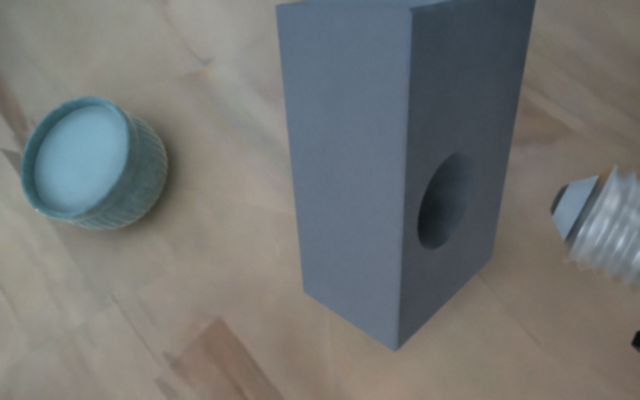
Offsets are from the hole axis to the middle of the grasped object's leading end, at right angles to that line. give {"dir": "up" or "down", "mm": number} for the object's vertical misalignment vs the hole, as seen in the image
{"dir": "up", "mm": 9}
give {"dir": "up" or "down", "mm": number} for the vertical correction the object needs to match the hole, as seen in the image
{"dir": "down", "mm": 9}
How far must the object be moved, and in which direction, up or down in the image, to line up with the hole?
9 mm down
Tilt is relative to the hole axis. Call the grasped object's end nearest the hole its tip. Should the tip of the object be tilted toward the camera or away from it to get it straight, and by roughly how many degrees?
Away from the camera, 11°
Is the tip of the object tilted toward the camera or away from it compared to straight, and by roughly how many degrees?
Toward the camera, 11°
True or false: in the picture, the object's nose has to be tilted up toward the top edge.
False
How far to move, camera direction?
4 mm toward the camera.
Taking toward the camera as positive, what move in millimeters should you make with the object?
4 mm
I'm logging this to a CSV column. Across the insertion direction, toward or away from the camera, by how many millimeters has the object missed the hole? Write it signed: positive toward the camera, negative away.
-4
